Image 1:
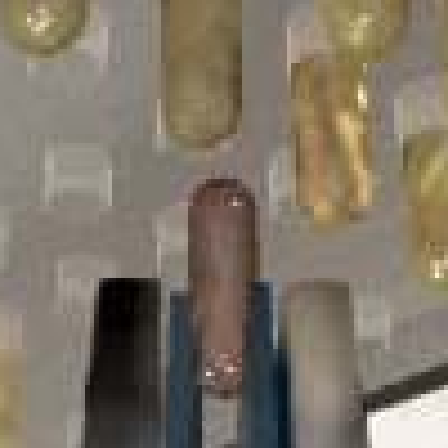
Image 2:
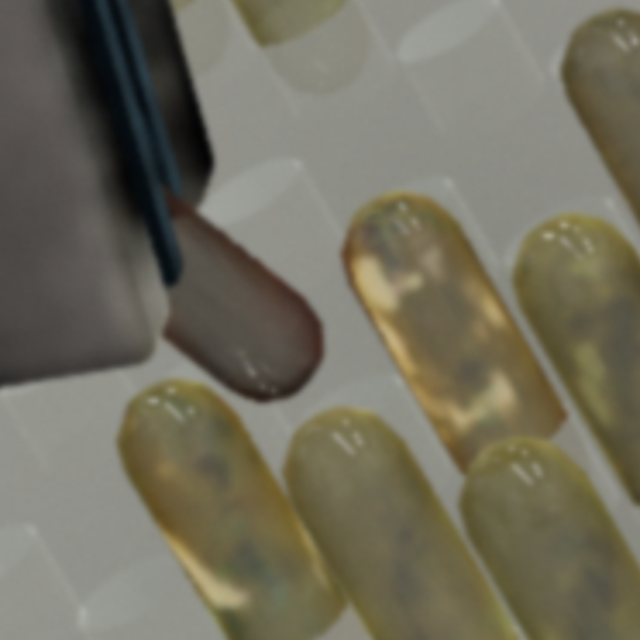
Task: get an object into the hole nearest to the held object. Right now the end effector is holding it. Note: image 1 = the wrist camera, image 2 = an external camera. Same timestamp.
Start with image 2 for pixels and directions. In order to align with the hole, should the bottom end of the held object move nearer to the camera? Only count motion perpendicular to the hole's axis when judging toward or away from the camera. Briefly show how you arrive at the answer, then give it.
Image 2: leading end at (310, 379), hole at (347, 410)
Image 1: leading end at (222, 177), hole at (193, 145)
Let g be the gap along the axis, d the offset away from image 2's camera, and s the offset to the right in image 2
s ≈ -0.8 mm
In image 2 it looks 2.3 mm out along the axis: 0.93 g + 0.38 d = 2.3
In image 1 it looks 2.6 mm across the axis (right is positive): -0.94 d - 0.34 s = 2.6
Solving: g = 3.5 mm, d = -2.5 mm
Answer: no
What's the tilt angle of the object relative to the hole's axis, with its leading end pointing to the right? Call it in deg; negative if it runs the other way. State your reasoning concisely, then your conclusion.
Leading end at (310, 379)
10 mm back along its center line: (160, 259)
If it were straight, that would be at (216, 221)
The difference has a component of 68.0 px to the left
At about 19.87 px/mm, that's 68.0 / 19.87 = 3.4 mm
Its rear end leans asin(3.4 / 10) = 20° that way, so its leading end points to the right
Answer: 20
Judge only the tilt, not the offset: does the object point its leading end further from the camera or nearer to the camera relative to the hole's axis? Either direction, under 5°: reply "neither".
nearer
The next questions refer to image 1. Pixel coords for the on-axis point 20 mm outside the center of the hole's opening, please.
(194, 346)
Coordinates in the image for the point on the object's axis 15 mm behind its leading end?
(223, 347)
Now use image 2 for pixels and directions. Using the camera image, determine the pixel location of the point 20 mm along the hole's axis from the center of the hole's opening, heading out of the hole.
(159, 94)
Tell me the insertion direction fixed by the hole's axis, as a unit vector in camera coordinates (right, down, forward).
[0.49, 0.78, 0.38]
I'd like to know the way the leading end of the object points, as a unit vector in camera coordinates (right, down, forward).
[0.77, 0.60, 0.22]
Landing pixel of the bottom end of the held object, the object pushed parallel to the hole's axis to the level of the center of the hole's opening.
(343, 434)
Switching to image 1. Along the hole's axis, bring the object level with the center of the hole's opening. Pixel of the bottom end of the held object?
(222, 144)
